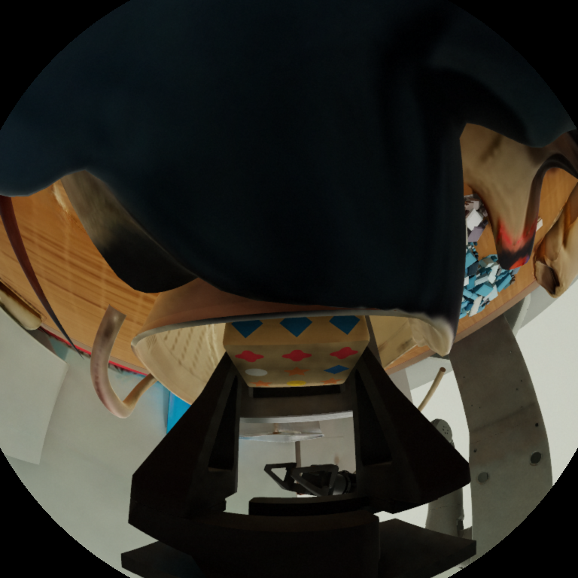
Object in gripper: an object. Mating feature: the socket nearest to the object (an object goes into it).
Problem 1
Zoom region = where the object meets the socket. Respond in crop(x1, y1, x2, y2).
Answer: crop(200, 280, 380, 460)
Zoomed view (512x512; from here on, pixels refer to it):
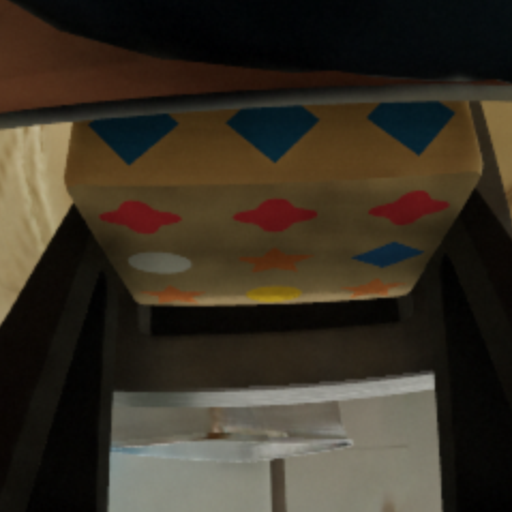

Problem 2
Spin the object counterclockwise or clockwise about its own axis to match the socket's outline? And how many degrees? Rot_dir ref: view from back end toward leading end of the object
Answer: Counterclockwise, 1°

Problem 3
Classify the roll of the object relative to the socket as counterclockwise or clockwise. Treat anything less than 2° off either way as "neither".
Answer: neither

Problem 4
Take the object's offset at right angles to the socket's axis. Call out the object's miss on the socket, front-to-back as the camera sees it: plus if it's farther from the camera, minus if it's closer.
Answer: +3.1 mm

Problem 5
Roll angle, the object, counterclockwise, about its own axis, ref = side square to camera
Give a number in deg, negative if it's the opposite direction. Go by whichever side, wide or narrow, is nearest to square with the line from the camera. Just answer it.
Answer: 2

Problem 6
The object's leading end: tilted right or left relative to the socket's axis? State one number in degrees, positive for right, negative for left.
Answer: 0
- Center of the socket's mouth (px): (269, 207)
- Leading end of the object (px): (269, 184)
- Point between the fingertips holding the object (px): (270, 189)
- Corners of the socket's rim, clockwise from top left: (147, 106), (377, 94), (415, 319), (137, 335)
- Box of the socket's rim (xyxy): [137, 94, 415, 335]
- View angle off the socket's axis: 24°
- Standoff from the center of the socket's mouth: 5.3 mm
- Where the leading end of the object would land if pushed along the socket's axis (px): (269, 195)
